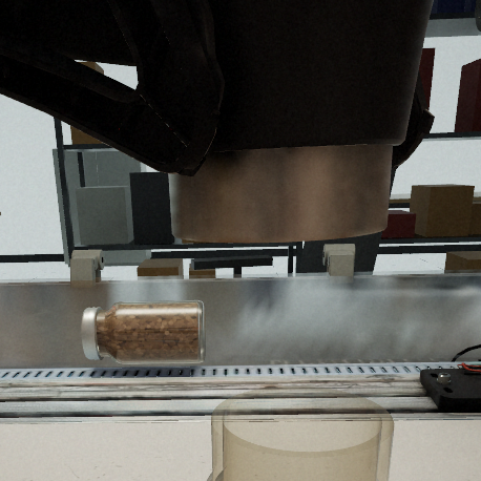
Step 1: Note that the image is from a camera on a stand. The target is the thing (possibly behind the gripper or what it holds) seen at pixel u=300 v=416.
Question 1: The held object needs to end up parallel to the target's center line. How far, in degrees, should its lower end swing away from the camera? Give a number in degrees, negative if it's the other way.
0
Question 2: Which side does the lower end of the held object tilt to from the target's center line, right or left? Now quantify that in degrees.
1° right
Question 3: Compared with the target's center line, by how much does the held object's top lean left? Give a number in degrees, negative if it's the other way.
1
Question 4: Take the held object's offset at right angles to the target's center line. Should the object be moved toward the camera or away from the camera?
toward the camera
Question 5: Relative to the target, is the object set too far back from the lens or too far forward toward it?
Too far back from the lens, 14.1 mm.
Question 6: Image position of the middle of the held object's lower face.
(277, 230)
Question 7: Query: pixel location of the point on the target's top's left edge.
(210, 414)
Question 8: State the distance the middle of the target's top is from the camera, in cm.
13.3 cm
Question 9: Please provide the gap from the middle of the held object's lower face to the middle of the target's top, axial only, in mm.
38.9
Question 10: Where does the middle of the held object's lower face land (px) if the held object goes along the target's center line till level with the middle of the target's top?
(274, 393)
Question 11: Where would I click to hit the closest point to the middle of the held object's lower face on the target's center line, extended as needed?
(307, 236)
